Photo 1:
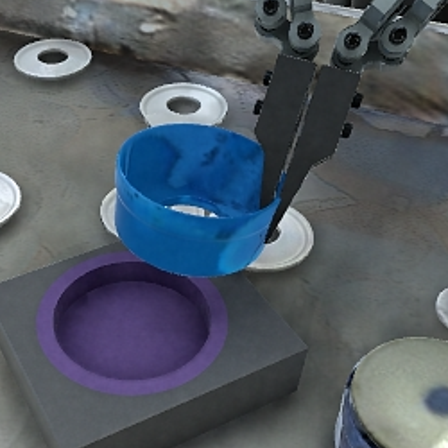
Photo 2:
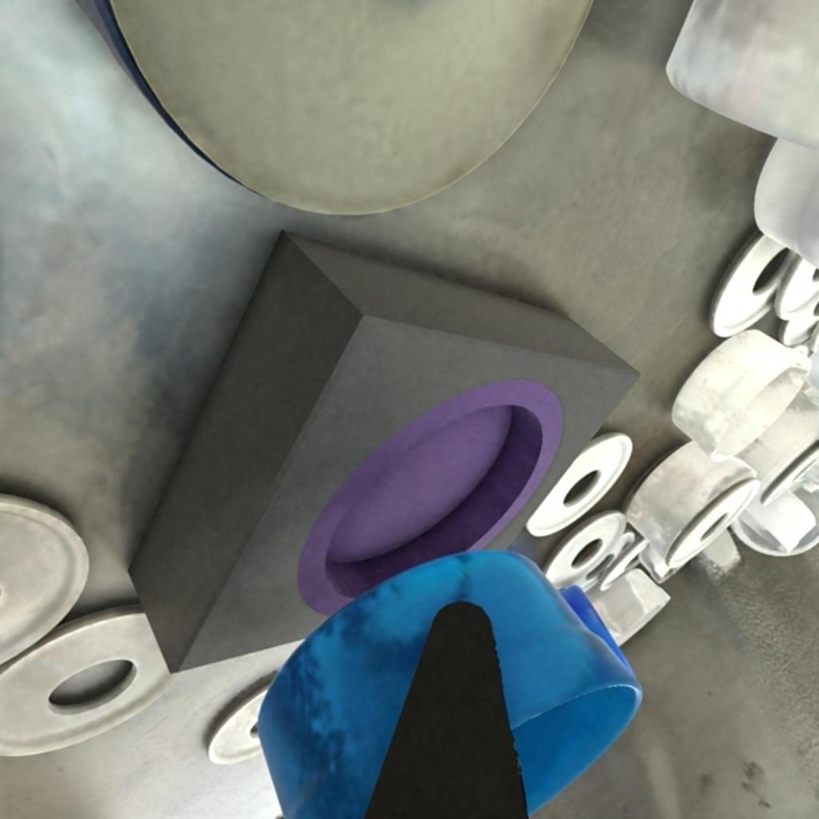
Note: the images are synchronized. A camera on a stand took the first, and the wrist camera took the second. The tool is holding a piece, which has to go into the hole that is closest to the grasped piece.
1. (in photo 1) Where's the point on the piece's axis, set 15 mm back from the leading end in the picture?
(195, 197)

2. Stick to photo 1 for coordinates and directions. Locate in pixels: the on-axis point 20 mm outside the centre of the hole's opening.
(131, 279)

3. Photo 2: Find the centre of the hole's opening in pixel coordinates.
(441, 508)

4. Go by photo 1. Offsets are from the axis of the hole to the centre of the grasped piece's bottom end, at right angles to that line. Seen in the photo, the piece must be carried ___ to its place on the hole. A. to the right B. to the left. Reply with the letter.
B

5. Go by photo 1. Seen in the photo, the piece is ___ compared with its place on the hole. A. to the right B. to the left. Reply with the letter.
A

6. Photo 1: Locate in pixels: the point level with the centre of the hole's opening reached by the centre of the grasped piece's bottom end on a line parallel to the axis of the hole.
(185, 280)

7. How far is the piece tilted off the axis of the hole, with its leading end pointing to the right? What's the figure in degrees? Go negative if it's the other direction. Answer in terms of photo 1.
-6

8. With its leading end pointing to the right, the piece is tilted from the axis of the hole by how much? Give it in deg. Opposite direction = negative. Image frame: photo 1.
-6

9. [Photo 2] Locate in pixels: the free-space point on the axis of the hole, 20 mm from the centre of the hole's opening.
(495, 573)

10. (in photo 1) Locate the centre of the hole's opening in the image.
(131, 316)

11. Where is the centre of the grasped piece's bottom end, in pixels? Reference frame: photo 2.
(405, 649)

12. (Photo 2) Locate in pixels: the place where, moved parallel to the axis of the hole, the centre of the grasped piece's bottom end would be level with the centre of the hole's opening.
(334, 543)

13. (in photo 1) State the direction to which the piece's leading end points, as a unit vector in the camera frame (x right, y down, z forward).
[-0.09, 0.72, 0.69]

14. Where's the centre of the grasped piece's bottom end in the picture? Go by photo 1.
(189, 230)

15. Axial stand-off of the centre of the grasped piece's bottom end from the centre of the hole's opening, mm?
26 mm

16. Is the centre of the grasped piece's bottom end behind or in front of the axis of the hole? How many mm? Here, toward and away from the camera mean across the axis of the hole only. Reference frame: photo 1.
20 mm behind

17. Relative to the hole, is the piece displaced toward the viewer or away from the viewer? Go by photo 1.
Away from the viewer

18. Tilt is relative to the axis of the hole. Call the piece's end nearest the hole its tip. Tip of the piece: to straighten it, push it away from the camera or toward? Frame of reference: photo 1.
Away

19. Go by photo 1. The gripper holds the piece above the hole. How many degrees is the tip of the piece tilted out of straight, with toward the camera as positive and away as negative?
+4°
